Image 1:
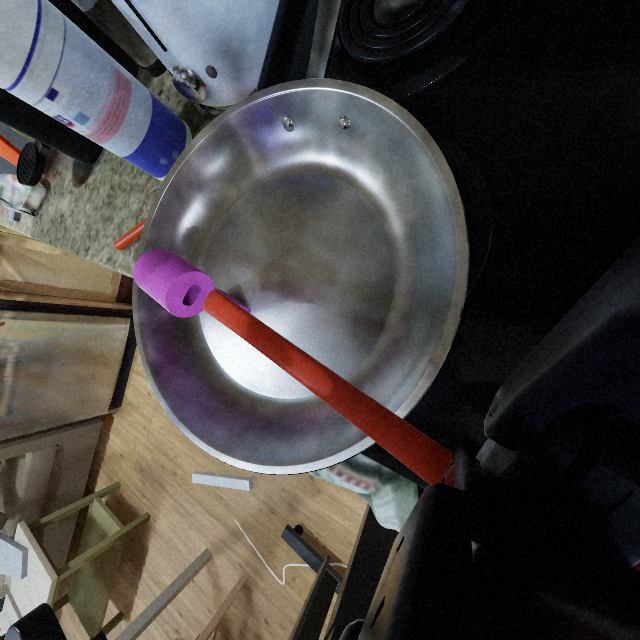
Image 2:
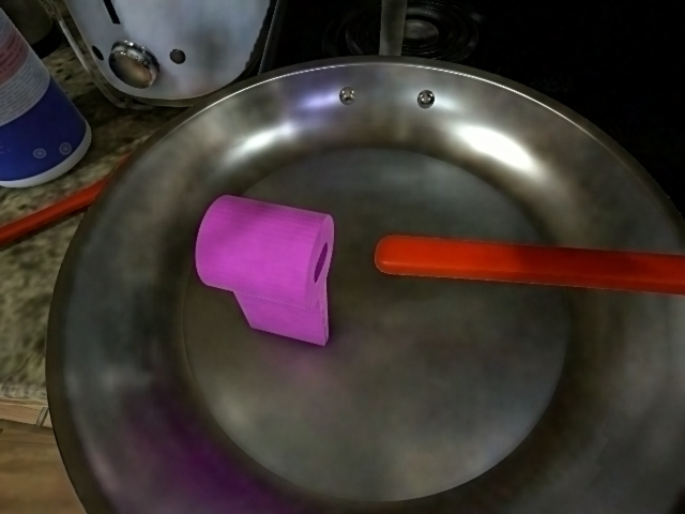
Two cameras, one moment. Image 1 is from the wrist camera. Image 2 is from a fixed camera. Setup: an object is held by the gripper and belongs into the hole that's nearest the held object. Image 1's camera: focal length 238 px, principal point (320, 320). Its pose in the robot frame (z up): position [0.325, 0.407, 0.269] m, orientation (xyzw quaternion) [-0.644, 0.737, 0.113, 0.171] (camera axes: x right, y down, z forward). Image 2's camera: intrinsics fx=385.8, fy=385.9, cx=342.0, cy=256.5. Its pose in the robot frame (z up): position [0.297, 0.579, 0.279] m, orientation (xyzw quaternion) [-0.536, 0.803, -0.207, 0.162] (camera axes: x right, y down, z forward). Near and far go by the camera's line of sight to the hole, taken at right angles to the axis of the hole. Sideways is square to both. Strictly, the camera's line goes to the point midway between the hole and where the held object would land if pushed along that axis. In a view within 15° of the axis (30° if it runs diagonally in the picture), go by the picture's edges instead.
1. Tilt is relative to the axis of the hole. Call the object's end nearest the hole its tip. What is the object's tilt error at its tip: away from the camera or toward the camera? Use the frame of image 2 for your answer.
The tip is off by 6° away from the camera.

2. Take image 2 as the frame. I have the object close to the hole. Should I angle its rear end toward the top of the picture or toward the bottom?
Bottom

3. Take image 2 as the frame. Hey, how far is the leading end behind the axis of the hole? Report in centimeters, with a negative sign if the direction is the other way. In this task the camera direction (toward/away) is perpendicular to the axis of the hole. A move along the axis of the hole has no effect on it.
+0.01

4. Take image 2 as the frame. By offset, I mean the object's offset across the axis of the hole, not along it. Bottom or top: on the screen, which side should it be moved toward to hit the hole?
bottom

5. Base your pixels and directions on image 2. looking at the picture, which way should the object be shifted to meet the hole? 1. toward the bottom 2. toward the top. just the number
1

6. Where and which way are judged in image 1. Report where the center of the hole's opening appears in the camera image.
(192, 295)

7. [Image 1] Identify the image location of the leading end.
(208, 298)

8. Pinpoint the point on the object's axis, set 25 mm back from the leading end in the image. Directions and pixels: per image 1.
(227, 312)

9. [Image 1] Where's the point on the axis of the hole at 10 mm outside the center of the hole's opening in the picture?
(200, 301)

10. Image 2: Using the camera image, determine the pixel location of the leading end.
(376, 253)

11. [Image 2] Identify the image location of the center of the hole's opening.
(321, 262)

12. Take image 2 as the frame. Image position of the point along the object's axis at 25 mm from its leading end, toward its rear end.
(441, 257)

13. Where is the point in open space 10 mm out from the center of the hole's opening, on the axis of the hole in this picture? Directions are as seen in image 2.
(344, 267)

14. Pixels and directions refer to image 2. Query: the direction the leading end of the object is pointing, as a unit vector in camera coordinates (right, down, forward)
[-0.96, -0.07, 0.27]

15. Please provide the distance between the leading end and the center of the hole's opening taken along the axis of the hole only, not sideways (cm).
2.12 cm

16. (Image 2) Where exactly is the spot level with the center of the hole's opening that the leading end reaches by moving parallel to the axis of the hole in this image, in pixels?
(325, 242)

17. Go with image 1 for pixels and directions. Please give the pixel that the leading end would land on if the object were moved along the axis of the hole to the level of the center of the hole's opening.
(191, 285)

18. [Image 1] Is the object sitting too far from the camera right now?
No

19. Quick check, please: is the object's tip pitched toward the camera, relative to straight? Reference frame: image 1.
No

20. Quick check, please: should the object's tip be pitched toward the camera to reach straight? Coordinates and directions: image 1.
Yes
